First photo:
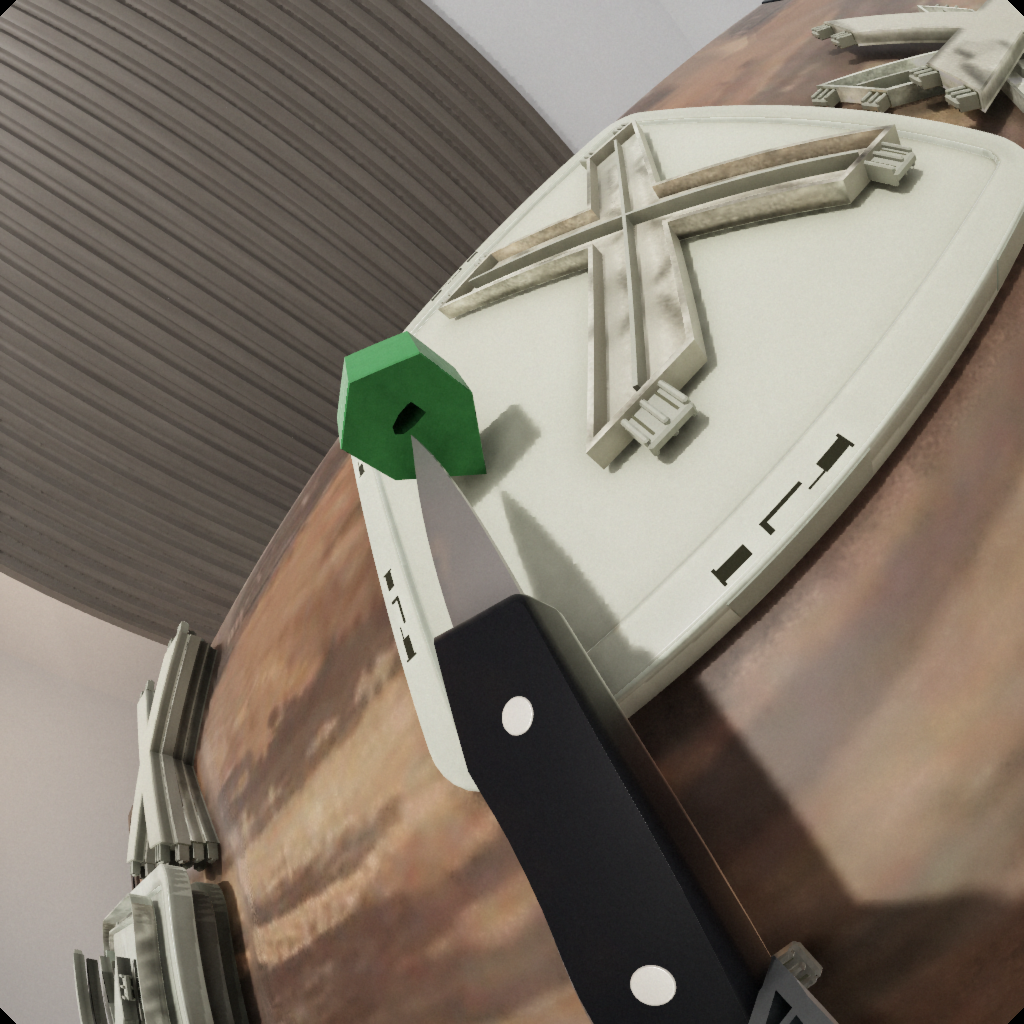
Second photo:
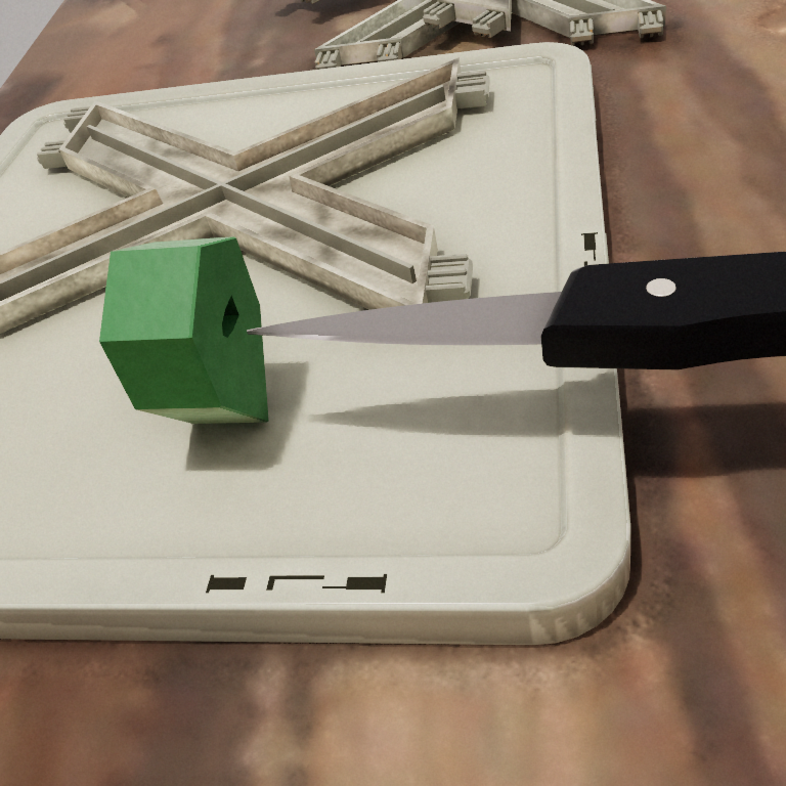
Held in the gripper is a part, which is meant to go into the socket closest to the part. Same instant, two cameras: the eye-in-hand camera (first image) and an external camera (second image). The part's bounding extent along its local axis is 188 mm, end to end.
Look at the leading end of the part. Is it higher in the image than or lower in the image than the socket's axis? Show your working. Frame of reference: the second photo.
Leading end at [247, 332], socket at [229, 319]
Gap along the axis ≈ 4.0 mm
Pushed straight in, it lands at [230, 333]
Its miss has a component of 13.4 px down in the image
Scale that way ≈ 4.42 px/mm
Offset = 13.4 / 4.42 = 3.0 mm
Answer: lower
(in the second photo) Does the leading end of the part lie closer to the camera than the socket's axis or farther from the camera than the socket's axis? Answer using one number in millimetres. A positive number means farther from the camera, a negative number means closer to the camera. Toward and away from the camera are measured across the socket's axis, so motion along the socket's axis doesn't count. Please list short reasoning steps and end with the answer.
The second photo: leading end at [247, 332], socket at [229, 319]
The first photo: leading end at [412, 435], socket at [406, 420]
Let g be the gap along the axis, d the offset away from the second photo's camera, and s the offset downward in the second photo
s ≈ 3.0 mm
In the second photo it looks 3.9 mm out along the axis: 0.92 g + 0.39 d = 3.9
In the first photo it looks 0.0 mm across the axis (right is positive): 0.99 d - 0.14 s = 0.0
Solving: g = 4.1 mm, d = 0.4 mm
Answer: 0.4
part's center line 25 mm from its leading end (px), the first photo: [431, 485]
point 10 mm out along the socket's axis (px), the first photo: [412, 437]
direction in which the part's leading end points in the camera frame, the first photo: [-0.34, -0.59, 0.73]
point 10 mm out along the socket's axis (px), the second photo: [270, 317]
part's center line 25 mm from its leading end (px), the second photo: [353, 328]
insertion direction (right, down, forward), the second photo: [-0.97, 0.02, 0.22]
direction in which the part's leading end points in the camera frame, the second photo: [-0.97, 0.02, 0.23]
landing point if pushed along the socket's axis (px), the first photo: [409, 429]
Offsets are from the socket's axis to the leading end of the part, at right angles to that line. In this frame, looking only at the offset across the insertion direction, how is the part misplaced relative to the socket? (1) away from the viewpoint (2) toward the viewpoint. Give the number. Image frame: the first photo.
1
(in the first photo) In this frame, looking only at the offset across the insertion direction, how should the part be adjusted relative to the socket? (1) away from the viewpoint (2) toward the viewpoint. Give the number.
2
